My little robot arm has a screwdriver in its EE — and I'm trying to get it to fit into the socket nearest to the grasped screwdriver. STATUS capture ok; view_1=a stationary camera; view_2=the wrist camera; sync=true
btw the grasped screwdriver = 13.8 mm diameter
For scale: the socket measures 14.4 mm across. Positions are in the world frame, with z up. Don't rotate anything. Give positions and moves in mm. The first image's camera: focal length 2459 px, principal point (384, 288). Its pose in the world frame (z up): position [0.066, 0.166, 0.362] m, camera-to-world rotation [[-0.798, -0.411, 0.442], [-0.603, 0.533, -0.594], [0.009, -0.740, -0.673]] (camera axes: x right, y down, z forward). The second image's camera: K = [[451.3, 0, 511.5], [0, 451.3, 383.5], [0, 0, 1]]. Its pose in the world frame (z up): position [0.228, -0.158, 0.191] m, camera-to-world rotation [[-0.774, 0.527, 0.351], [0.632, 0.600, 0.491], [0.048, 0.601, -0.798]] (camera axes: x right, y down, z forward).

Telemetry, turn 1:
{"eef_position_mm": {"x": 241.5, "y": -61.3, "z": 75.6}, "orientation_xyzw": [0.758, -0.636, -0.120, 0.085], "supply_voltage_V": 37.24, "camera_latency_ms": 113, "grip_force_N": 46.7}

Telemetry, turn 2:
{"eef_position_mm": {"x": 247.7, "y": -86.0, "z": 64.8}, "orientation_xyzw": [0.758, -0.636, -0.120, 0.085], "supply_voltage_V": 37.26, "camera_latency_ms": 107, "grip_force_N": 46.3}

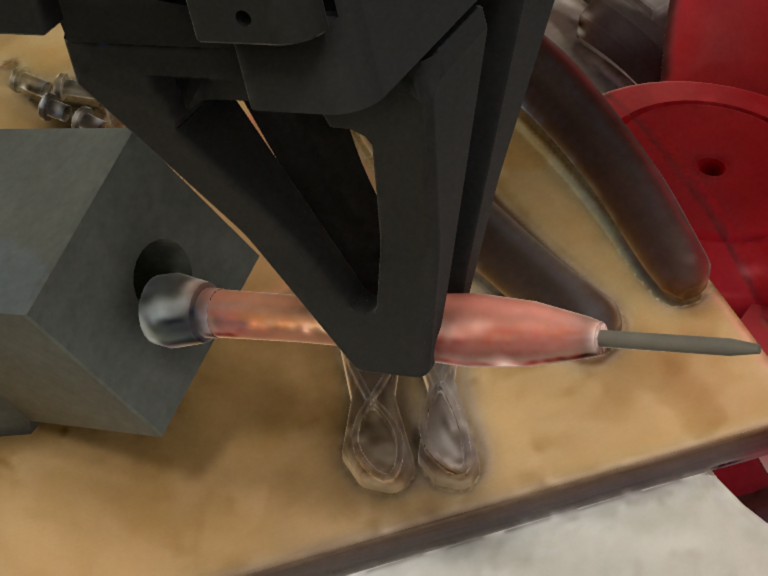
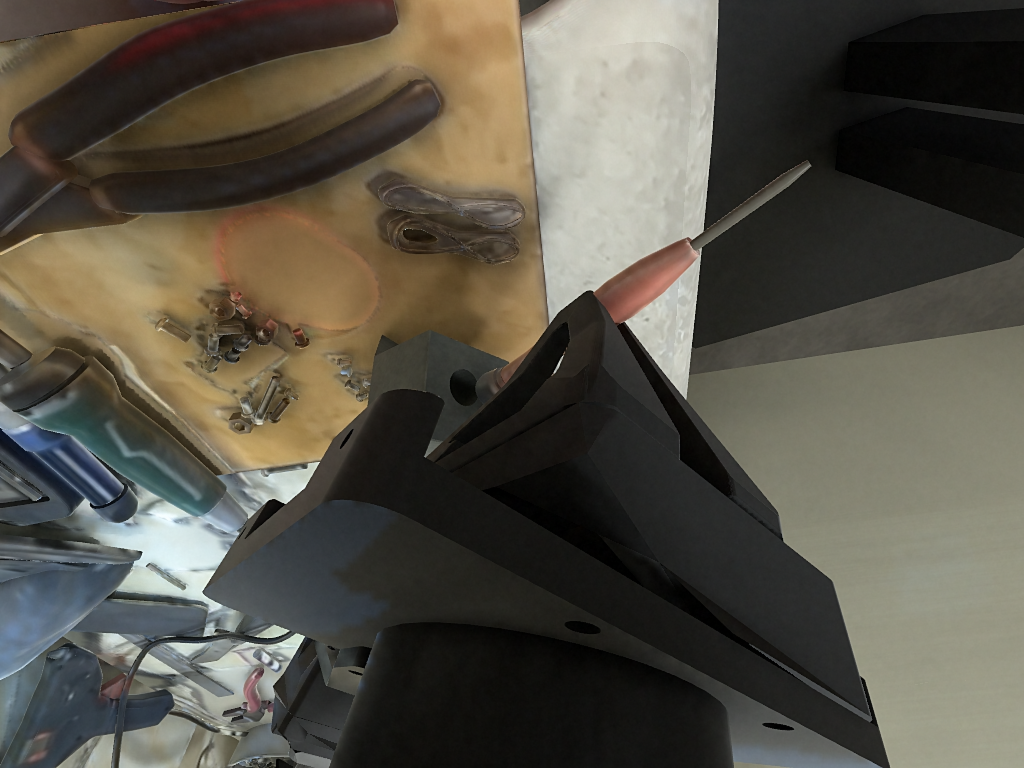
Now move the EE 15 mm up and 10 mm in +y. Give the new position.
{"x": 247.7, "y": -76.0, "z": 79.8}

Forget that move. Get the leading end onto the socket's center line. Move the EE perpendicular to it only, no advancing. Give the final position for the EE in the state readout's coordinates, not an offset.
{"x": 248.4, "y": -94.0, "z": 66.2}

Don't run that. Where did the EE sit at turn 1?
{"x": 241.5, "y": -61.3, "z": 75.6}
